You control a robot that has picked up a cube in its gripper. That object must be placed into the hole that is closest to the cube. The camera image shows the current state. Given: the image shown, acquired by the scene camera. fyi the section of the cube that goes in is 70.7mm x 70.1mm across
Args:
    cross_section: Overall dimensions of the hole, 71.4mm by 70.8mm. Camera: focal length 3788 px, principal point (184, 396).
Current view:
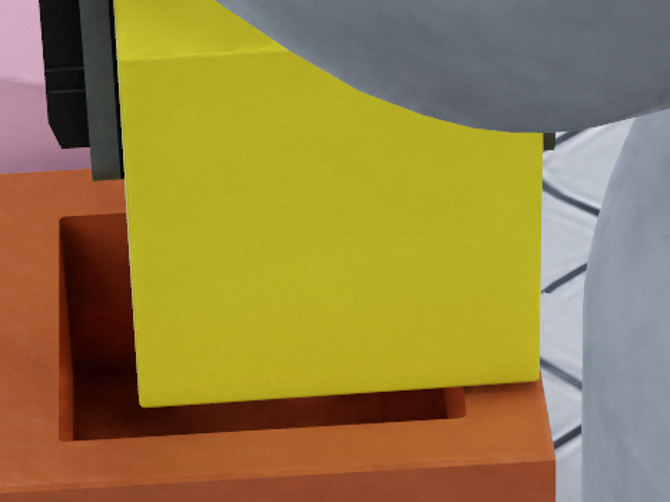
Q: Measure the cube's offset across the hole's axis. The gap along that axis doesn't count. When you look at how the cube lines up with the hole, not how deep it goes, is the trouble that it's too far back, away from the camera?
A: Yes

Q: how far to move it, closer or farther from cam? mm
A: closer, 6.2 mm

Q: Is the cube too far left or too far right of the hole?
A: right

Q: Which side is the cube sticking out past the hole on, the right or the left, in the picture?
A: right

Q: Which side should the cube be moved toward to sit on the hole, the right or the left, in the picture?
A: left
